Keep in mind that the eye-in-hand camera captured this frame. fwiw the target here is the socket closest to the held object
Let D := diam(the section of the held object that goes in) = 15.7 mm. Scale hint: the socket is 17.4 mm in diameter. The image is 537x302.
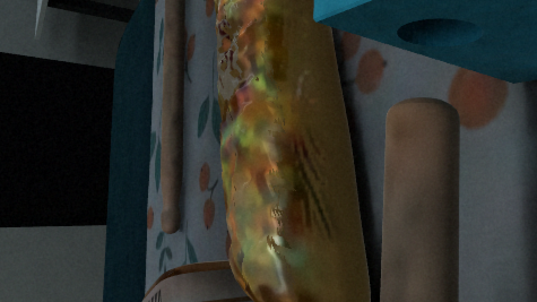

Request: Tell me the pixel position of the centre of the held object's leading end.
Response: (423, 99)

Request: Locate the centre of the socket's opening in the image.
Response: (440, 33)

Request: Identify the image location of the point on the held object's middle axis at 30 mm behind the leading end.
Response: (420, 241)

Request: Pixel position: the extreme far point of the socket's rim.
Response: (439, 46)

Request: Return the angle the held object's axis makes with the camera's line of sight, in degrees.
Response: 75°

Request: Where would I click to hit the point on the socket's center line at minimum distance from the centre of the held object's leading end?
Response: (439, 92)

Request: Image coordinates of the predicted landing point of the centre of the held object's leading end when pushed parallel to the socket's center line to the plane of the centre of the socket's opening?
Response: (423, 45)

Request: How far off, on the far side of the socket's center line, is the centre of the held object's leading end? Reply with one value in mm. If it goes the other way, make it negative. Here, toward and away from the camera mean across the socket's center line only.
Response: +7.8

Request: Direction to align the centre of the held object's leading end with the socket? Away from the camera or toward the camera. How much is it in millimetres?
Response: toward, 7.8 mm

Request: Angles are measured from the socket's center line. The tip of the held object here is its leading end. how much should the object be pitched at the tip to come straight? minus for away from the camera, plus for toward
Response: +4°

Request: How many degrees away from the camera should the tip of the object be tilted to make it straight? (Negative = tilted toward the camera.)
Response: -4°

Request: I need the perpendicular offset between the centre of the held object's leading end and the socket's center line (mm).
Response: 8.5 mm
